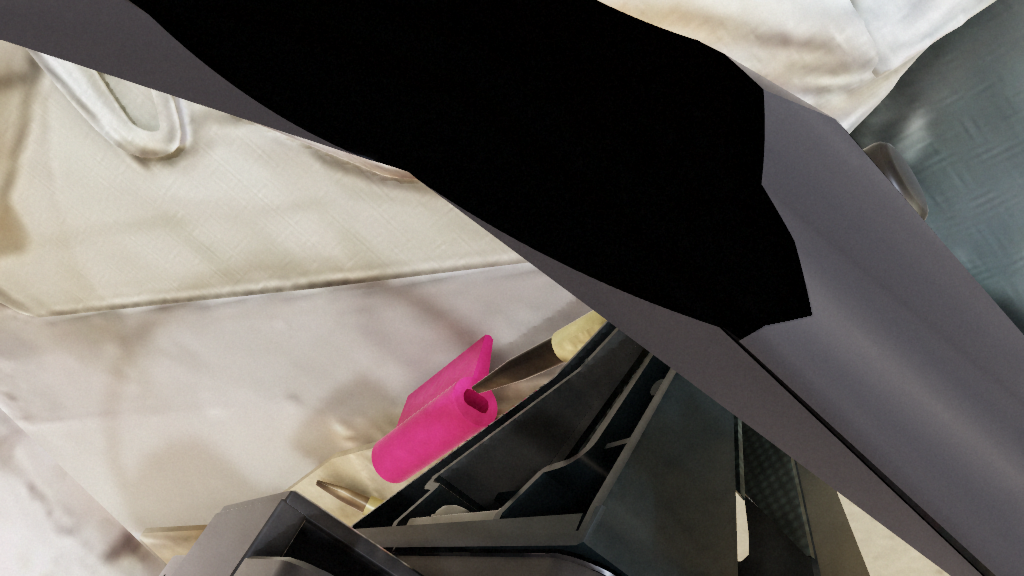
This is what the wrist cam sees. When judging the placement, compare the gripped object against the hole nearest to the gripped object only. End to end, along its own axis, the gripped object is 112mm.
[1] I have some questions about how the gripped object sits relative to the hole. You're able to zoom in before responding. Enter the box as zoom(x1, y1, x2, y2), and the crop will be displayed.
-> zoom(370, 280, 550, 460)
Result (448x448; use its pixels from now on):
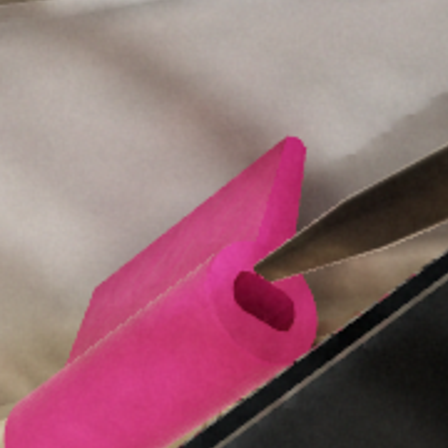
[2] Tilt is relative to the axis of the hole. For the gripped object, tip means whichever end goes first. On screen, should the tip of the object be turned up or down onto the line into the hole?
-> down
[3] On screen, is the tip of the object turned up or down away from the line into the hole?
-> up
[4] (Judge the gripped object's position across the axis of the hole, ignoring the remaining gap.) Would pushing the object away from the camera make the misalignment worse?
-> No
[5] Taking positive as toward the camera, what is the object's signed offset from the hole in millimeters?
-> +4.1 mm
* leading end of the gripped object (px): (263, 273)
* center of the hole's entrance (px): (264, 301)
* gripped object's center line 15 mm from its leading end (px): (359, 225)
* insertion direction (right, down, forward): [-0.62, 0.51, 0.60]
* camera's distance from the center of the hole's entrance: 19.7 cm
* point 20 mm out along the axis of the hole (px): (378, 220)
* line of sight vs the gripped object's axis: 45°
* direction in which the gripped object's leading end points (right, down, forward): [-0.67, 0.41, 0.62]
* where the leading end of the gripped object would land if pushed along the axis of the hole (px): (229, 297)
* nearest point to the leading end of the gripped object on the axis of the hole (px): (298, 277)
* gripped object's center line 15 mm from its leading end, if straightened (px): (350, 210)
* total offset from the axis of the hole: 4.8 mm
